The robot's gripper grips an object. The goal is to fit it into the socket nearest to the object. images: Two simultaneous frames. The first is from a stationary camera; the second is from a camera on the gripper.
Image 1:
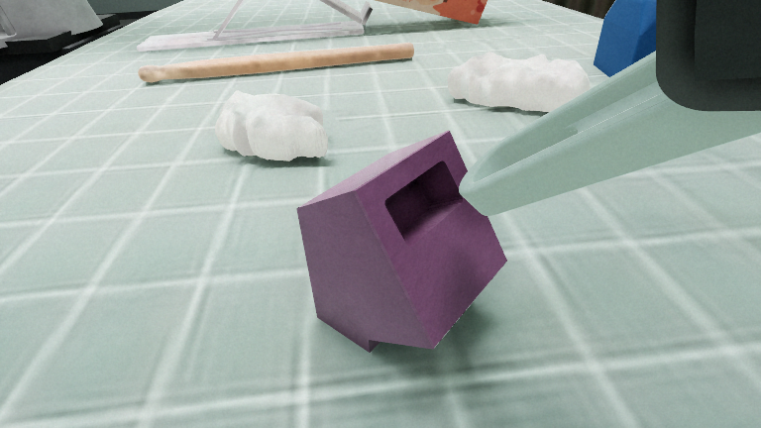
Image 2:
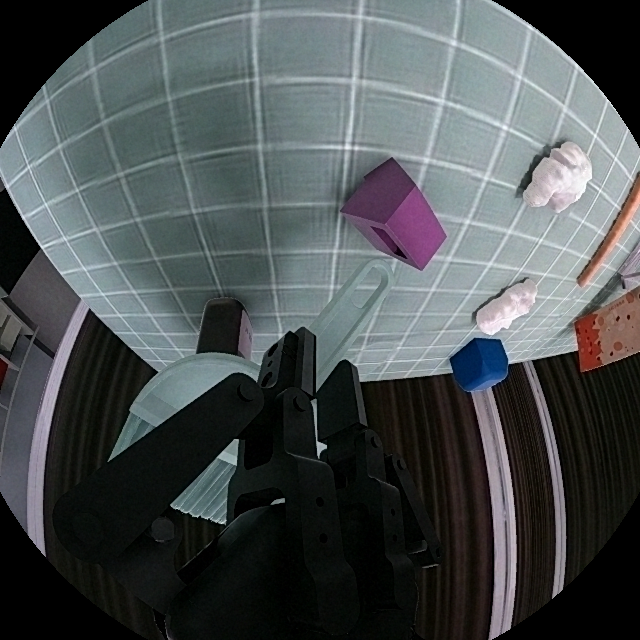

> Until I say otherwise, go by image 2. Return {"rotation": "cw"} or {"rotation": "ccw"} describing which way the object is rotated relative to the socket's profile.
{"rotation": "ccw"}
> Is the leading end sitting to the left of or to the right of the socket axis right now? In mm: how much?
right, 5 mm
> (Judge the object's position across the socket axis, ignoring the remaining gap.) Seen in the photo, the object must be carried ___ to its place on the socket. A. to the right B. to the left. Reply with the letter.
B
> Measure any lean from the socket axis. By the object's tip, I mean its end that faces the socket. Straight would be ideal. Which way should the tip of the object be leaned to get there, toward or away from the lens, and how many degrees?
Toward the lens, 13°
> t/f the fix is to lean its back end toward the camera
false
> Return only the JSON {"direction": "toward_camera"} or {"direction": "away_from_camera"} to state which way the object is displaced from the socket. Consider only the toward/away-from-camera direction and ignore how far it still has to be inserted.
{"direction": "away_from_camera"}
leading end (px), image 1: (475, 185)
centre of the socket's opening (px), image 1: (427, 201)
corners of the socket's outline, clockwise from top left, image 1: (383, 201), (444, 158), (463, 201), (407, 249)
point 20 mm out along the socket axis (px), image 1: (497, 185)
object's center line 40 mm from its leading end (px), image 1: (641, 111)
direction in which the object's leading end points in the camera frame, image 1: [-0.45, 0.23, 0.87]
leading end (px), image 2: (385, 264)
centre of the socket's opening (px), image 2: (389, 242)
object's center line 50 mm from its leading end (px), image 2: (327, 339)
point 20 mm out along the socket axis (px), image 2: (366, 273)
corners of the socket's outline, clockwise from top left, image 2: (368, 225), (384, 230), (409, 260), (393, 253)
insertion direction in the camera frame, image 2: [0.61, -0.78, -0.16]
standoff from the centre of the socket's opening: 9 mm
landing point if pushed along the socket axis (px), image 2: (395, 251)
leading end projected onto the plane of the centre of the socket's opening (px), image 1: (447, 192)
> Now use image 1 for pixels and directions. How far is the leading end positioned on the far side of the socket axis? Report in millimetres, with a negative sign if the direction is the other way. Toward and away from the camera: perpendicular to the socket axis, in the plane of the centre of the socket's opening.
8
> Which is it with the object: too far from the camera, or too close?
Too far from the camera, 8 mm.
